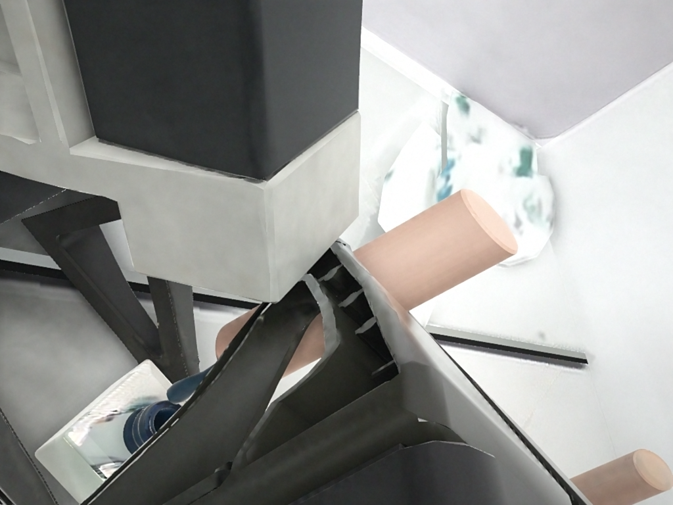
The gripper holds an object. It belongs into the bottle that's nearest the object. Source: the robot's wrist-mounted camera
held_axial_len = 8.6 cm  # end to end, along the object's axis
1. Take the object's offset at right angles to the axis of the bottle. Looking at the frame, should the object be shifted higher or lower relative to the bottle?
Lower
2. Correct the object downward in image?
Yes
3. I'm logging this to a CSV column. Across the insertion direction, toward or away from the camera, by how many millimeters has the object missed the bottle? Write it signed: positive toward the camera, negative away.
1.9
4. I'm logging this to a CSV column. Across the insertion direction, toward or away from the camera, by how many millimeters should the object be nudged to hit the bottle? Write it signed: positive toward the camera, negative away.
-1.9
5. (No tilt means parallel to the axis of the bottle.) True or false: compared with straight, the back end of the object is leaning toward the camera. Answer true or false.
false
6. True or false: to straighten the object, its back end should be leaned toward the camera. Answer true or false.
true
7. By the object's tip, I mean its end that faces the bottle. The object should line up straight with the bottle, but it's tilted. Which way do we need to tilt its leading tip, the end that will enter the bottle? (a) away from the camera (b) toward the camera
a
